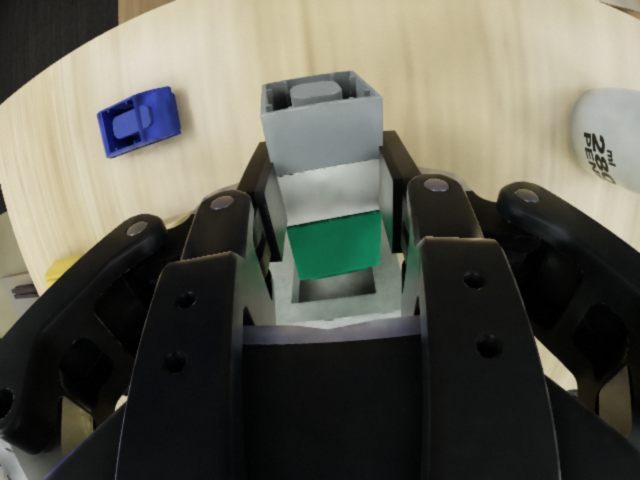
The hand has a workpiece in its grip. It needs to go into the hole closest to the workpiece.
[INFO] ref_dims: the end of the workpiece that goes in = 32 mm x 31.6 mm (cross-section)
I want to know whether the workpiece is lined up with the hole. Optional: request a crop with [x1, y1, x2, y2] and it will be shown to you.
[220, 20, 560, 360]
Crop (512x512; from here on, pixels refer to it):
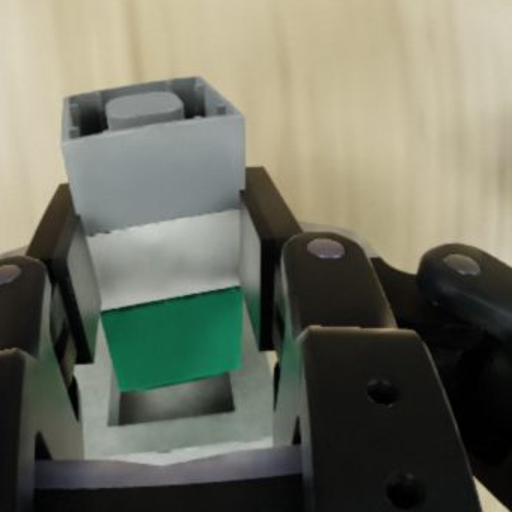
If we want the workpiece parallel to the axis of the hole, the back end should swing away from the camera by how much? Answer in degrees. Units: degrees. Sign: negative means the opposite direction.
+1
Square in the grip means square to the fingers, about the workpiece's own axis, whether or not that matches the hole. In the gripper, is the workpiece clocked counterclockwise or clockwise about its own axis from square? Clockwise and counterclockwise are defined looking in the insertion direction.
Counterclockwise
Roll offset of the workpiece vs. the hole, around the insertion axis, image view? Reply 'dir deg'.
ccw 9
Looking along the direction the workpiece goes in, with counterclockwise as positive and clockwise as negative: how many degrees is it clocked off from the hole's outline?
9°
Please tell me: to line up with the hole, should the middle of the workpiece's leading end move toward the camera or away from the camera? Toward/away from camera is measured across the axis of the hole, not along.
Toward
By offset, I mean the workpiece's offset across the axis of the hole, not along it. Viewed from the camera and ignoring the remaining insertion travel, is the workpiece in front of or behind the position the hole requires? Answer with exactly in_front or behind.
behind
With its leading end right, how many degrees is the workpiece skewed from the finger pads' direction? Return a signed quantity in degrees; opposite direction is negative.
0
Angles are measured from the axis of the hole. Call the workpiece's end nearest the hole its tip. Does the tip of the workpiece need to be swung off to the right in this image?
Yes.
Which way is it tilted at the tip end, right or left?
left
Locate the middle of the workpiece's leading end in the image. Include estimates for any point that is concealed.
(171, 349)
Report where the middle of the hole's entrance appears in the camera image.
(169, 370)
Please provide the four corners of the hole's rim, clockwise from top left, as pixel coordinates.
(113, 336), (222, 320), (236, 411), (107, 427)
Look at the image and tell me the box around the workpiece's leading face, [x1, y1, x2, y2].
[120, 310, 229, 394]
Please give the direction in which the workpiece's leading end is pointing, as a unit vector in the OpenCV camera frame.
[0.11, 0.71, 0.70]
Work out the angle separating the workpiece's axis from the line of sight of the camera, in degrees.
43
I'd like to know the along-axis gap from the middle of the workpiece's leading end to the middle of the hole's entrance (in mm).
6.9
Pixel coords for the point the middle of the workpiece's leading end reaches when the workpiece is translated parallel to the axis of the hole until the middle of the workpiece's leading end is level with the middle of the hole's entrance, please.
(175, 365)
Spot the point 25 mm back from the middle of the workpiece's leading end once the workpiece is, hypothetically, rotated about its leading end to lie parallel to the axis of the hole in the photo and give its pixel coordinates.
(154, 281)
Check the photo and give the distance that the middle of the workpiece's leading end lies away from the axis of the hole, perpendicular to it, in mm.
2.7
